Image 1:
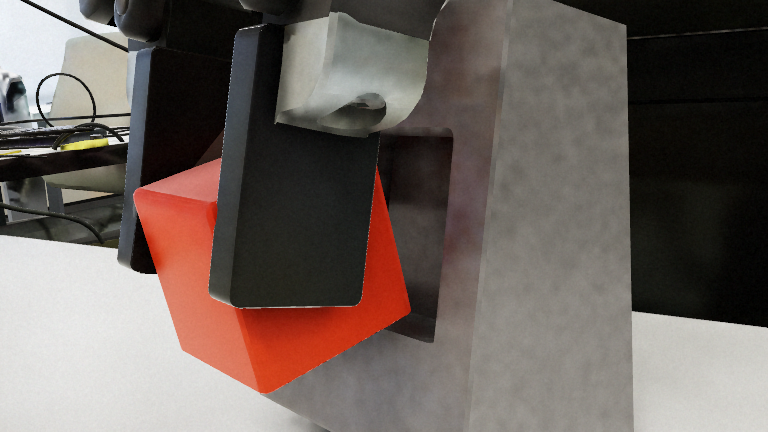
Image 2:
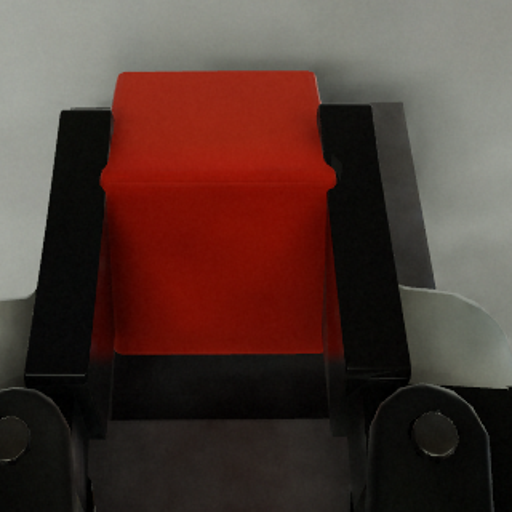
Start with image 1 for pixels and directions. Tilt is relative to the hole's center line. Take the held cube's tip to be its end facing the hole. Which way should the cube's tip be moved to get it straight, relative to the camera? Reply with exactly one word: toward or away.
away
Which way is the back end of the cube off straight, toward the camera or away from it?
Away from the camera, by 2.5°.
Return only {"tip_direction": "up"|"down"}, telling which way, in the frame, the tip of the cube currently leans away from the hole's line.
{"tip_direction": "up"}
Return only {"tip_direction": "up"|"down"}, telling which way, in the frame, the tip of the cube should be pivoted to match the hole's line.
{"tip_direction": "down"}
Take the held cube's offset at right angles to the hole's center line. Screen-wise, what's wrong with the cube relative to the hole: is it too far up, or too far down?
It's too far up on the screen.
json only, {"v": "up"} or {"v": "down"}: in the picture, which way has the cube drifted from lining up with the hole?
{"v": "up"}
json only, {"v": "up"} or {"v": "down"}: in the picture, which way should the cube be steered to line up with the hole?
{"v": "down"}
